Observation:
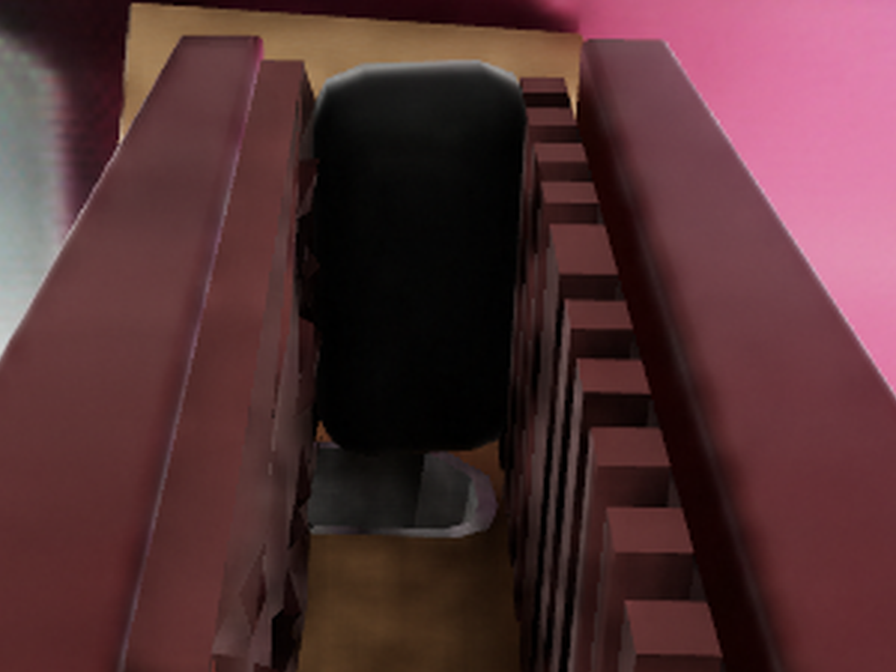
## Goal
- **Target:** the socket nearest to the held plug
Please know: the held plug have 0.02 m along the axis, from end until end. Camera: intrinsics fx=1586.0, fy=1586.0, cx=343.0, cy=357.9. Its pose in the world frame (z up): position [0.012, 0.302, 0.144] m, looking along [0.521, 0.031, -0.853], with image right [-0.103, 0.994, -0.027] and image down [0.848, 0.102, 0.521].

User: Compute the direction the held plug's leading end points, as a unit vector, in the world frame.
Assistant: [0.99, 0.10, 0.00]
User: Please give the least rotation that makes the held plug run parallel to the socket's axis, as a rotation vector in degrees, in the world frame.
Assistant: [0, 0, -6]
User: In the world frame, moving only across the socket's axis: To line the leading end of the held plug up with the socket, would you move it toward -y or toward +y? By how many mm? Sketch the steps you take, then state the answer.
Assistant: Move to the right ≈ -1.7 mm, along [0.00, 1.00, 0.08]
Move further from the camera ≈ -0.3 mm, along [0.00, 0.08, -1.00]
y: -1.7 × 1.0 + -0.3 × 0.08 = -1.7 mm
Answer: -y, 1.7 mm
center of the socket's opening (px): (373, 487)
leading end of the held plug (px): (413, 437)
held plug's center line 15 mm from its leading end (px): (421, 167)
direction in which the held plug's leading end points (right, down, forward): [0.00, 0.85, 0.52]
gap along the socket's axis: 3.2 mm
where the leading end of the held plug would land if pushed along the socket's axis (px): (405, 488)
